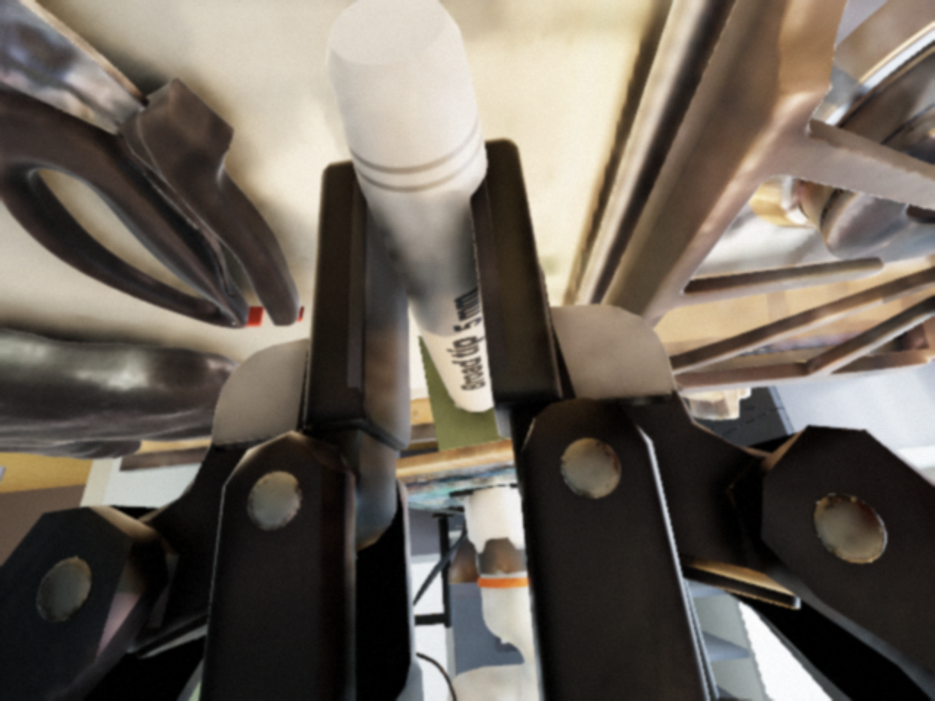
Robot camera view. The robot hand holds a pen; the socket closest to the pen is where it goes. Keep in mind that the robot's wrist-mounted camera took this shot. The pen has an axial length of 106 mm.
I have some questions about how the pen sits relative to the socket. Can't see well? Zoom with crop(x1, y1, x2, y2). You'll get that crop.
crop(320, 230, 610, 520)
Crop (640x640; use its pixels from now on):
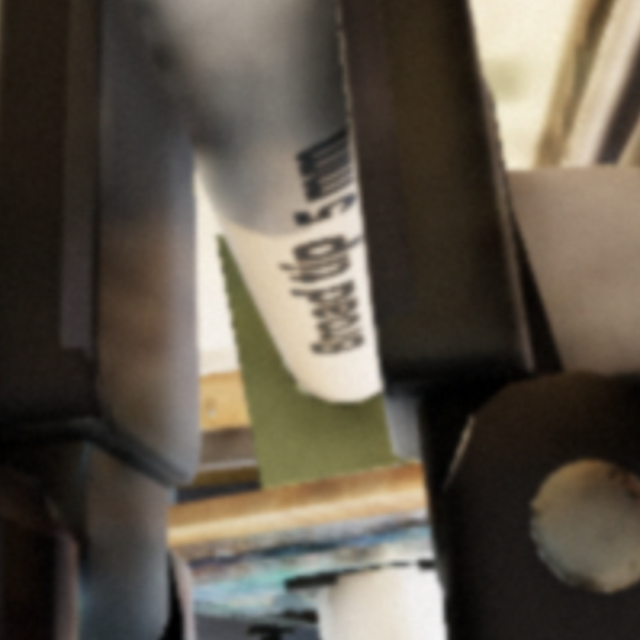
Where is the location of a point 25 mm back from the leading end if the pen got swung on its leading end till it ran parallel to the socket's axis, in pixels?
(341, 351)
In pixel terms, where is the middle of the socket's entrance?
(343, 345)
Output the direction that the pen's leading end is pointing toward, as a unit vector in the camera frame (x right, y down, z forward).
[0.10, 0.39, 0.92]
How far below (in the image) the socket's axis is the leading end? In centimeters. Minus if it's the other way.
-0.1
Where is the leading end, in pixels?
(344, 343)
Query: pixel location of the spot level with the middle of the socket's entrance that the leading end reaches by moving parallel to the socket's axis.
(344, 341)
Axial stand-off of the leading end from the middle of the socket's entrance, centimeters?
Can't tell exactly when looking along the axis: probably 0 to 1.2 cm. A side view would settle it.
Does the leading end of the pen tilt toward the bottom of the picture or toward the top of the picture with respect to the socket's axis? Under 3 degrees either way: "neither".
Down
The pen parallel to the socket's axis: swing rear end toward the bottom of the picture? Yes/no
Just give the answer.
Yes
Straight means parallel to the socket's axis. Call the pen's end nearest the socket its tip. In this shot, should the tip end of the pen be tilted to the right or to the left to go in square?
It should be tilted to the left.
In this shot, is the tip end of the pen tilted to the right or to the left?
It's tilted to the right.
